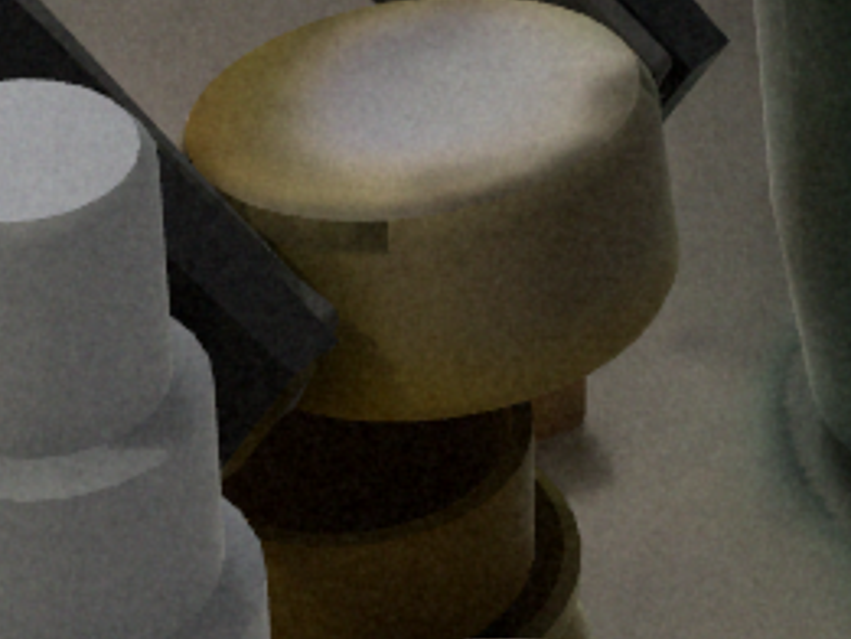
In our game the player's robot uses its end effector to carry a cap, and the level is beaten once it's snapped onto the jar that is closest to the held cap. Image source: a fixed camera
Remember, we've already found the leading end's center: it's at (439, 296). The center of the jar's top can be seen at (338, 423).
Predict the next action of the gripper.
Tilt the cap's tail end 6° right and 6° to the near side, pivoting on its leading end. Shift the cap 7 mm left. Then guide it straight on.
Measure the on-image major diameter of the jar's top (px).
389 px
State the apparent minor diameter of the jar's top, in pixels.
238 px
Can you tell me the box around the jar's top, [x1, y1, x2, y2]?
[144, 307, 533, 546]
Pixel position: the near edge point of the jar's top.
(340, 548)
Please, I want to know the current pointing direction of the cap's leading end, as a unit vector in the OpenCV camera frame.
[0.16, 0.81, 0.56]
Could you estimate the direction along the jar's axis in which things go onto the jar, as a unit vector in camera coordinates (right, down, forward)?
[0.06, 0.76, 0.65]
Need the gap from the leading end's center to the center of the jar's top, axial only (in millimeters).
10 mm
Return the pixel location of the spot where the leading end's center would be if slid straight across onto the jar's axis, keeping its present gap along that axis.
(332, 297)
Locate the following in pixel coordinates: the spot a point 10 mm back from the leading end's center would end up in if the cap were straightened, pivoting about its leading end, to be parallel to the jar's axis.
(436, 170)
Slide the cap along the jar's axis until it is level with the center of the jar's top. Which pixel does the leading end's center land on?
(442, 422)
